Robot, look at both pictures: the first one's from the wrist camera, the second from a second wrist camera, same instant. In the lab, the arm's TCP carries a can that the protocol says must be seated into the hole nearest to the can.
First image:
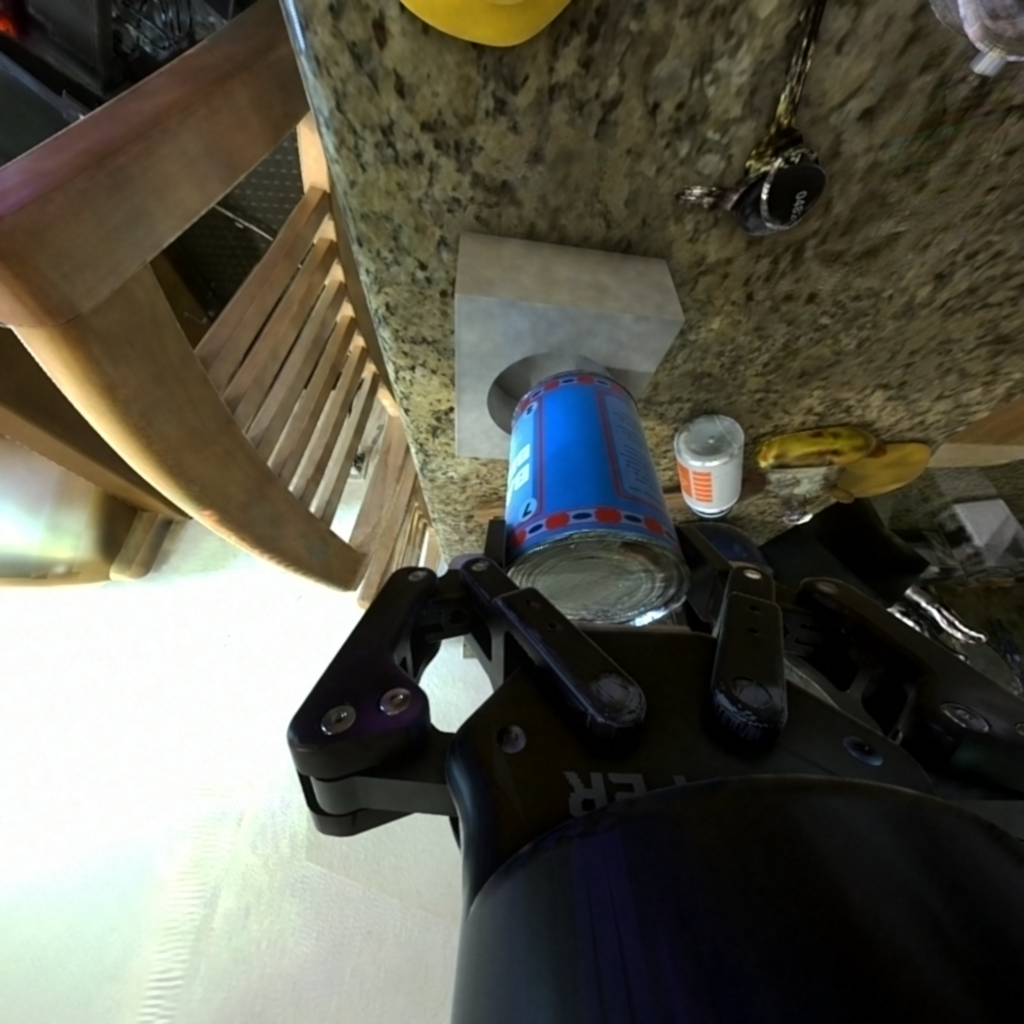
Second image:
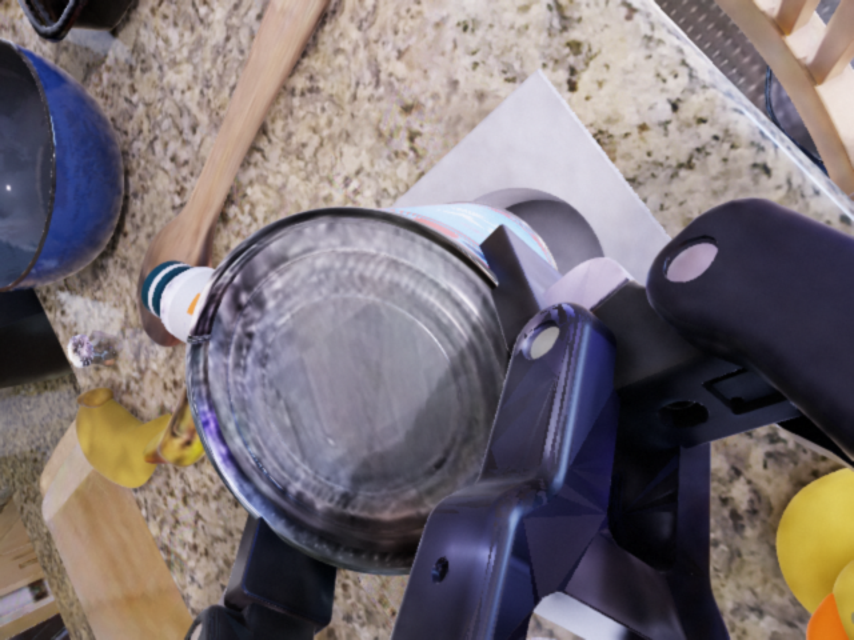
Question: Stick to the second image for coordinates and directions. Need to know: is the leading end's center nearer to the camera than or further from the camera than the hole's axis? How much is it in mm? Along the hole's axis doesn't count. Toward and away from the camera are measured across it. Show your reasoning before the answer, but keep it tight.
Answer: The second image: leading end at (464, 298), hole at (509, 283)
The first image: leading end at (573, 429), hole at (550, 404)
Let g be the gap along the axis, d the offset away from the second image's camera, and s the offset downward in the second image
s ≈ 5.4 mm
In the second image it looks 17.7 mm out along the axis: 0.33 g + 0.94 d - 0.04 s = 17.7
In the first image it looks 15.8 mm out along the axis: 0.74 g + 0.51 d - 0.45 s = 15.8
Solving: g = 15.2 mm, d = 13.7 mm
Final answer: 13.7 mm further

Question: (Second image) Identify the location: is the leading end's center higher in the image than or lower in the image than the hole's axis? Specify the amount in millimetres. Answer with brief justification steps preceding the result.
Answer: Leading end at (464, 298), hole at (509, 283)
Gap along the axis ≈ 15.5 mm
Pushed straight in, it lands at (479, 297)
Its miss has a component of 12.9 px toward the bottom of the picture
Scale that way ≈ 2.41 px/mm
Offset = 12.9 / 2.41 = 5.4 mm
Final answer: 5.4 mm lower

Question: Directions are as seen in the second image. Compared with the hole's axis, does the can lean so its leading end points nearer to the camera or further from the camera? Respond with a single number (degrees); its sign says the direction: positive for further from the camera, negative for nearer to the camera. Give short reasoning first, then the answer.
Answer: Leading end at (464, 298)
50 mm back along its center line: (431, 328)
If it were straight, that would be at (397, 302)
The difference has a component of 30.0 px nearer to the camera
At about 2.82 px/mm, that's 30.0 / 2.82 = 10.6 mm
Its back end leans asin(10.6 / 50) = 12° that way, so its leading end points further from the camera
Final answer: 12

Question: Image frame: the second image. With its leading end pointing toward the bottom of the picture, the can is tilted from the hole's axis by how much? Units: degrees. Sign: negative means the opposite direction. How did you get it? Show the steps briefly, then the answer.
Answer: Leading end at (464, 298)
50 mm back along its center line: (431, 328)
If it were straight, that would be at (397, 302)
The difference has a component of 26.8 px toward the bottom of the picture
At about 3.25 px/mm, that's 26.8 / 3.25 = 8.2 mm
Its back end leans asin(8.2 / 50) = 9° that way, so its leading end points toward the top of the picture
Final answer: -9
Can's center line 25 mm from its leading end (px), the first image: (576, 455)
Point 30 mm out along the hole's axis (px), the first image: (553, 444)
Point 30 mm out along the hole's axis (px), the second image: (481, 283)
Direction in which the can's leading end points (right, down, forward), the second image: [0.26, -0.23, 0.94]
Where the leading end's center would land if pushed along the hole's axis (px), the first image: (571, 409)

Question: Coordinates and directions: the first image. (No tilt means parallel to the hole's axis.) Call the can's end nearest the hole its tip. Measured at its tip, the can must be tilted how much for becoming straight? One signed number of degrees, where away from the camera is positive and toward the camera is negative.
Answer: -16°

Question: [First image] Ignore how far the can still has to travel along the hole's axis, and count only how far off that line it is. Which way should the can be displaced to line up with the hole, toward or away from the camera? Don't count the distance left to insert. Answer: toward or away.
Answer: toward

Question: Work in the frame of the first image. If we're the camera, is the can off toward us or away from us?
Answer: away from us
